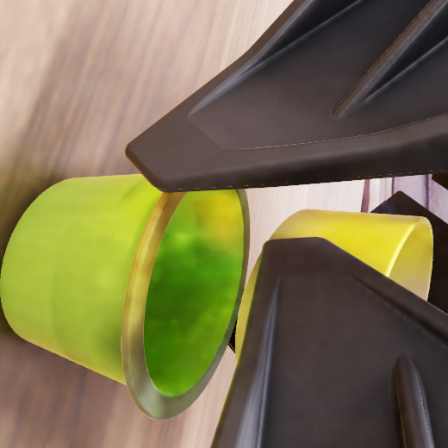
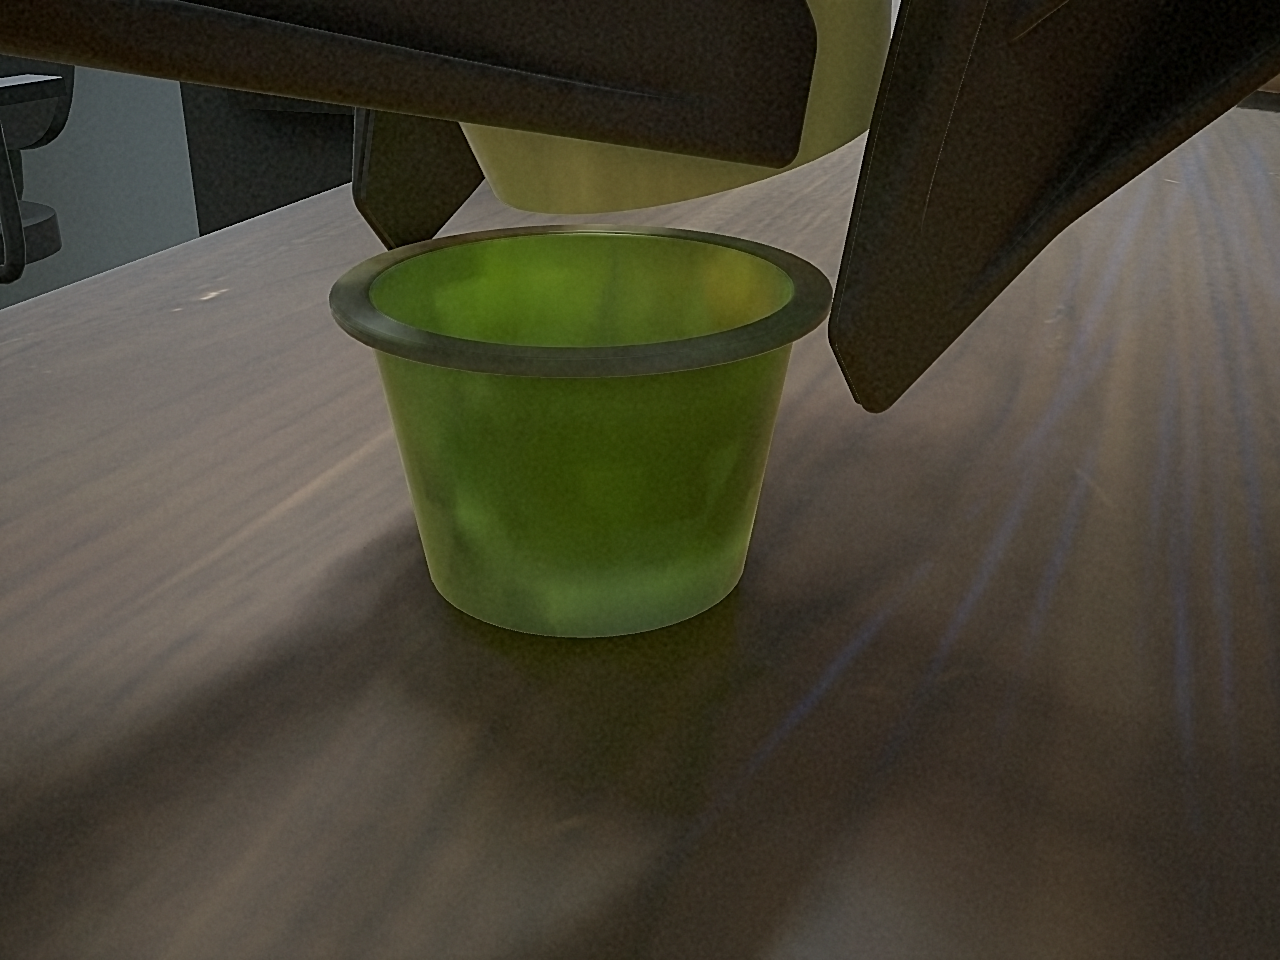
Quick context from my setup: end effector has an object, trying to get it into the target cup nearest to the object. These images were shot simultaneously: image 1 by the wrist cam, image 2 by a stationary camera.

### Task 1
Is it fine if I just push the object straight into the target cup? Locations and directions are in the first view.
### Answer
No. Swing the object's rear end 9° toward the top of the picture and 11° away from the viewer, pivoting on its leading end. Shift the object 12.2 mm toward the viewer. Then push it straight in.
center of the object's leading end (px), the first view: [287, 295]
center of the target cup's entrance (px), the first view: [205, 280]
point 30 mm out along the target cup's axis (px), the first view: [336, 302]
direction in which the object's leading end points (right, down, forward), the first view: [-0.89, -0.19, 0.42]
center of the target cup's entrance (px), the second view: [582, 280]
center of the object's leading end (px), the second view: [686, 140]
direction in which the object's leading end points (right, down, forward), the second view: [0.22, 0.86, 0.47]
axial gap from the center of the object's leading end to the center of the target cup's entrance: 16.3 mm
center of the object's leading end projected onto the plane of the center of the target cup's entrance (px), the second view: [684, 290]
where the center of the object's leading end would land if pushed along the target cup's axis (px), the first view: [224, 284]
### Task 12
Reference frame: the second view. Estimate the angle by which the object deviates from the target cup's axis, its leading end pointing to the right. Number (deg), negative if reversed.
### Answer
13
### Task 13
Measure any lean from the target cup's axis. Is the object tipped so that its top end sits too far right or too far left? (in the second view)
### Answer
left
